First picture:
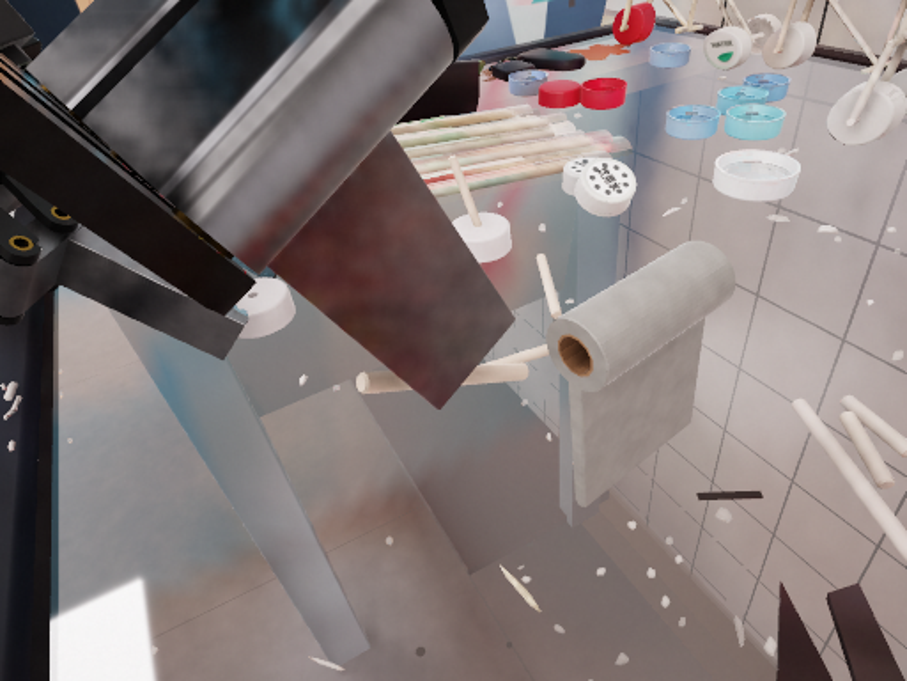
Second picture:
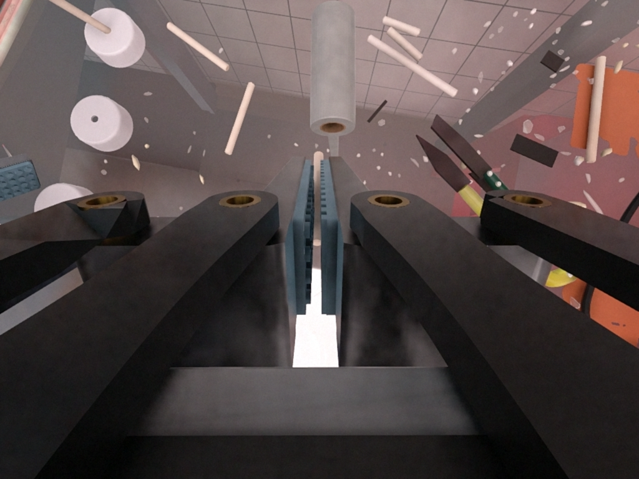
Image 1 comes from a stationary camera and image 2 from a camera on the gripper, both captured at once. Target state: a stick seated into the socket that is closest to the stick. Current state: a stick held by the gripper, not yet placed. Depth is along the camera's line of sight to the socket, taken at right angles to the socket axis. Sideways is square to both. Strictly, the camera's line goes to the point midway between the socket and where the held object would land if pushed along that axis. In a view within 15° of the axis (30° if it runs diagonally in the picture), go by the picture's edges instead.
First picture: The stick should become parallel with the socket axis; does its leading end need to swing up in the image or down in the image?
Up
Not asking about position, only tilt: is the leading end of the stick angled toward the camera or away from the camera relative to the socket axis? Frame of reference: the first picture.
Away
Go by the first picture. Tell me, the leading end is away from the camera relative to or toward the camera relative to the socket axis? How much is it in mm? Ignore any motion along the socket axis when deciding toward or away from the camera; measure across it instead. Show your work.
The first picture: leading end at (523, 371), socket at (575, 355)
The second picture: leading end at (318, 154), socket at (332, 127)
Let g be the gap along the axis, d the offset away from the first picture's camera, and s the offset downward in the first picture
s ≈ -3.4 mm
In the first picture it looks 12.1 mm out along the axis: 0.82 g + 0.57 d + 0.01 s = 12.1
In the second picture it looks -6.1 mm across the axis (right is positive): -0.67 d + 0.75 s = -6.1
Solving: g = 11.1 mm, d = 5.3 mm
So: Away, 5.3 mm
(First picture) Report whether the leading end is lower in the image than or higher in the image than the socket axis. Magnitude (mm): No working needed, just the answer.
Higher, 3.4 mm
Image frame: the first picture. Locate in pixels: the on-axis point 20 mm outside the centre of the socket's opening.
(512, 395)
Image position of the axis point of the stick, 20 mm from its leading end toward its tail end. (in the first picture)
(462, 375)
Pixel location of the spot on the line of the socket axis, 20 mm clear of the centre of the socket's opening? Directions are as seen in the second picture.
(332, 172)
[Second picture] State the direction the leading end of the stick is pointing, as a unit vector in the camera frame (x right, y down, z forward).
[0.01, -0.86, 0.51]
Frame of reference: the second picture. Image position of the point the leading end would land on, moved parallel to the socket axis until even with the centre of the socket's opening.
(318, 129)
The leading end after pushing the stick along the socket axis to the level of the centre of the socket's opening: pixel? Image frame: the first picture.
(556, 350)
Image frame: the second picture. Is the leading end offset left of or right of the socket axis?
Left
